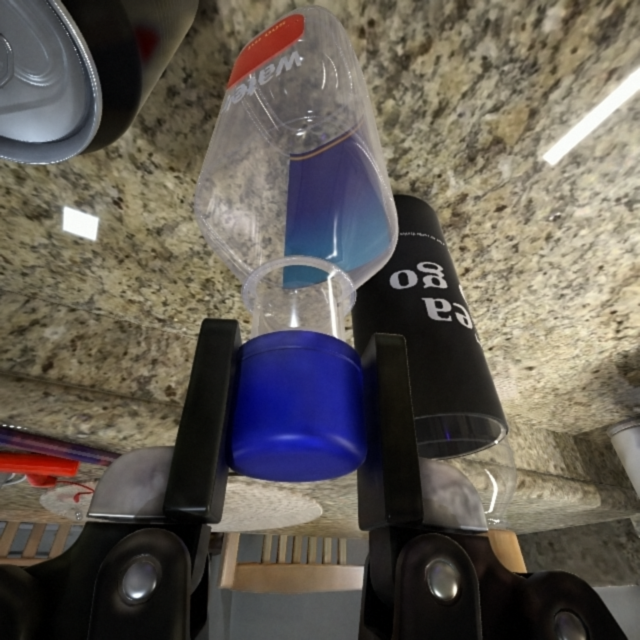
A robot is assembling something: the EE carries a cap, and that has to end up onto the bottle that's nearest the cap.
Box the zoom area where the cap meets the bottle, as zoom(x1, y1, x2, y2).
zoom(180, 260, 480, 560)
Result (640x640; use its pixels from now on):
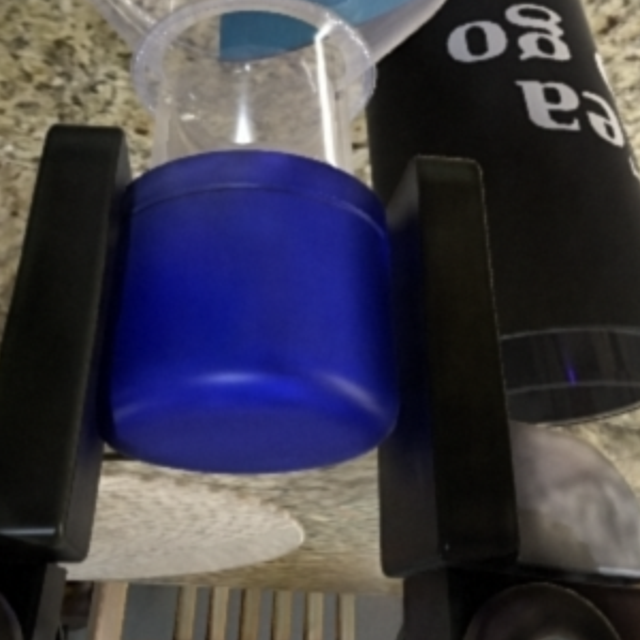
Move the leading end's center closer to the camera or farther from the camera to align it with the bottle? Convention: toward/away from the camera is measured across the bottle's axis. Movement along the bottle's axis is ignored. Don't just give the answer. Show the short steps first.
Leading end at (249, 226), bottle at (251, 202)
Gap along the axis ≈ 5.9 mm
Pushed straight on, it lands at (250, 182)
Its miss has a component of 20.1 px closer to the camera
Scale that way ≈ 4.51 px/mm
Offset = 20.1 / 4.51 = 4.5 mm
=> farther
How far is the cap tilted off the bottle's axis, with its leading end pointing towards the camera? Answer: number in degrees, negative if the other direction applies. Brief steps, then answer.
Leading end at (249, 226)
20 mm back along its center line: (245, 406)
If it were straight, that would be at (246, 406)
The difference has a component of 0.4 px farther from the camera
At about 3.32 px/mm, that's 0.4 / 3.32 = 0.1 mm
Its rear end leans asin(0.1 / 20) = 0° that way
=> 0
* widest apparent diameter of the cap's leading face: 275 px
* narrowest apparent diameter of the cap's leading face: 138 px
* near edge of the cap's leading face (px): (251, 147)
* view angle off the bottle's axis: 58°
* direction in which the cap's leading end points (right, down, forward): [-0.01, -0.80, 0.60]
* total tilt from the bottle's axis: 1°
